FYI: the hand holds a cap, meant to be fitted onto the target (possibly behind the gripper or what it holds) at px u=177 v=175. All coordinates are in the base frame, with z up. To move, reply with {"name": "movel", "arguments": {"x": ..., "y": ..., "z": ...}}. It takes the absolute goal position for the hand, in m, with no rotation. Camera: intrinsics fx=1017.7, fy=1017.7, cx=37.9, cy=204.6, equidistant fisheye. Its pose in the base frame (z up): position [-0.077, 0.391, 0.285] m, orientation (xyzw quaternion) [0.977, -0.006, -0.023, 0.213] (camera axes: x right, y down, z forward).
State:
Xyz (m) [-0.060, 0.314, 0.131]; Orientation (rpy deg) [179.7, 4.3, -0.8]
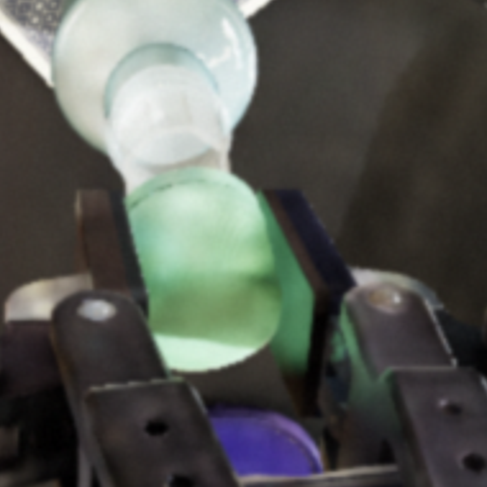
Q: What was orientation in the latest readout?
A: [179.7, 4.3, -0.8]
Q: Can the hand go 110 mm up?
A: {"name": "movel", "arguments": {"x": -0.060, "y": 0.314, "z": 0.241}}
